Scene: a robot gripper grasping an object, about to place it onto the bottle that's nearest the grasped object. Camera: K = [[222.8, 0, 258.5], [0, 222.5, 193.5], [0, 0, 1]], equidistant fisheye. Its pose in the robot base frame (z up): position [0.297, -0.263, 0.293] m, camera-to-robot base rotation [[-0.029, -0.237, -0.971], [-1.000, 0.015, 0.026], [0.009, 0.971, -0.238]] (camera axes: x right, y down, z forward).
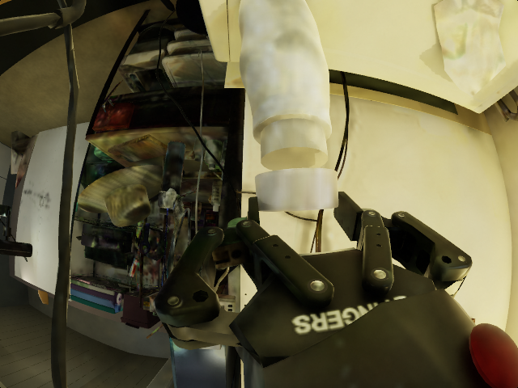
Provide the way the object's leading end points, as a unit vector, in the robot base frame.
[0.20, 0.04, -0.98]
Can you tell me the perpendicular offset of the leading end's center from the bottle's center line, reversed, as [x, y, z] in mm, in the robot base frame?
[-11.1, -1.4, 0.0]
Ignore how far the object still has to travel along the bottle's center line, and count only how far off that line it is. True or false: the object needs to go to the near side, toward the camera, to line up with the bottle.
False
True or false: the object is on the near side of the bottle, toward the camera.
True
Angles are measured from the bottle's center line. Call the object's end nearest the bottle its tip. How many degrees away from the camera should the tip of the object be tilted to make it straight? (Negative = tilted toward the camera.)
12°
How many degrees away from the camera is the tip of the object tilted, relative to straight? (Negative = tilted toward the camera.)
-12°
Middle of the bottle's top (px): [294, 161]
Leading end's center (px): [295, 173]
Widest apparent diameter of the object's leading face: 82 px
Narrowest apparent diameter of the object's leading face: 10 px
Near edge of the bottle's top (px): [293, 146]
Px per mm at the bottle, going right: 1.2
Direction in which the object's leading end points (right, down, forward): [-0.05, -1.00, 0.04]
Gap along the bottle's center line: 14.5 mm
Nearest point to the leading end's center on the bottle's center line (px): [295, 178]
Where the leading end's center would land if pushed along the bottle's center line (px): [294, 156]
